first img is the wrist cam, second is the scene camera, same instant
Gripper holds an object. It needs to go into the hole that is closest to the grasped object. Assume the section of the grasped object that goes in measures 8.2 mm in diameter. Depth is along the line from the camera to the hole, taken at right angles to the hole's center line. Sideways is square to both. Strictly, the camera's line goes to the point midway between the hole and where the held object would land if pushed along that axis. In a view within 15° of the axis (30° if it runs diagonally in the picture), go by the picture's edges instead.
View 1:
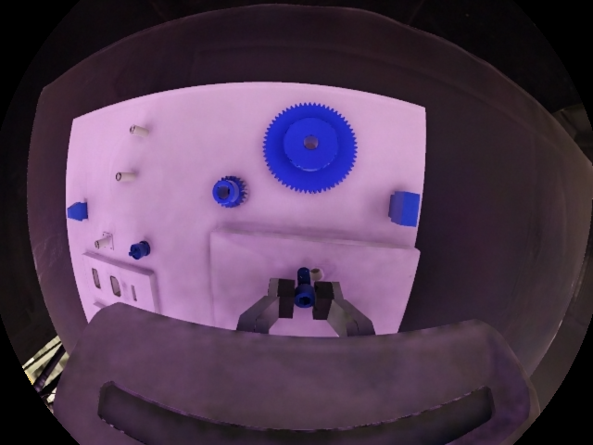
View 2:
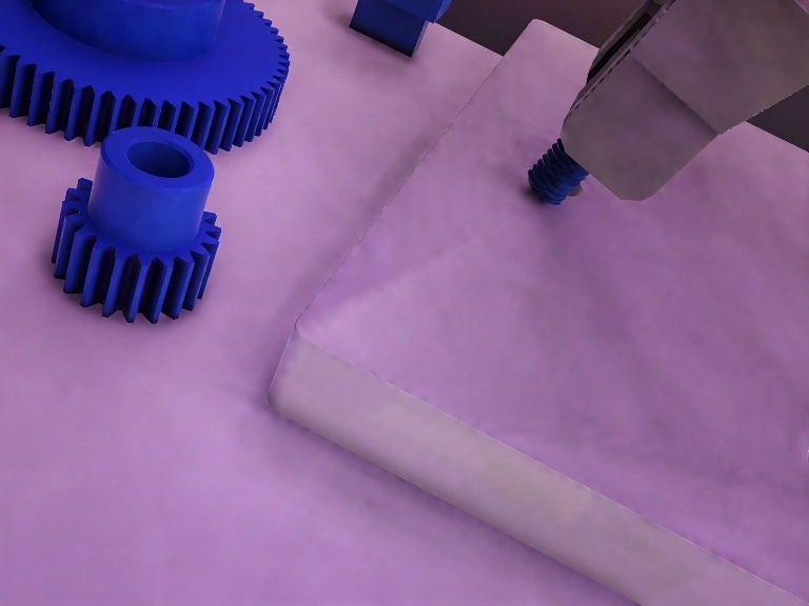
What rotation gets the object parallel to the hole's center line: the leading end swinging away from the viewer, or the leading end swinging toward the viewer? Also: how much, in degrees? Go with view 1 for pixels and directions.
16 degrees away
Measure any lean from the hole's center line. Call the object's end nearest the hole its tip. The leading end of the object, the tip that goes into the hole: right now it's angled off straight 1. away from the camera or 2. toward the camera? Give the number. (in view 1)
2
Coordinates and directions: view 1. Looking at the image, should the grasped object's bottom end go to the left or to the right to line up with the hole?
Right
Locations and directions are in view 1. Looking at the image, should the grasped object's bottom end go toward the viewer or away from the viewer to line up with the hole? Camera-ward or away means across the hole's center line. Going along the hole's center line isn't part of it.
Away
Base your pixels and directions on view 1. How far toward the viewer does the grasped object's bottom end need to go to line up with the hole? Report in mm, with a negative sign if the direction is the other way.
-4
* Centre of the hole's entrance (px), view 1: [315, 274]
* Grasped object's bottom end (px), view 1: [303, 271]
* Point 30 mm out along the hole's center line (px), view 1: [318, 295]
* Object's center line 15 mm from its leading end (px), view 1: [304, 286]
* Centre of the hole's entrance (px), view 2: [559, 180]
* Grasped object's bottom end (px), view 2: [543, 188]
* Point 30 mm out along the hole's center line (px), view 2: [636, 36]
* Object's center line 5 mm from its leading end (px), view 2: [562, 169]
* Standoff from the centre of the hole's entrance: 1 mm
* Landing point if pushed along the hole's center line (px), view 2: [540, 194]
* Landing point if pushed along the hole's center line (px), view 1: [303, 270]
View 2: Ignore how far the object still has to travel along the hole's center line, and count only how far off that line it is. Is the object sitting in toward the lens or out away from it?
in
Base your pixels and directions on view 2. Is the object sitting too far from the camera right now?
No
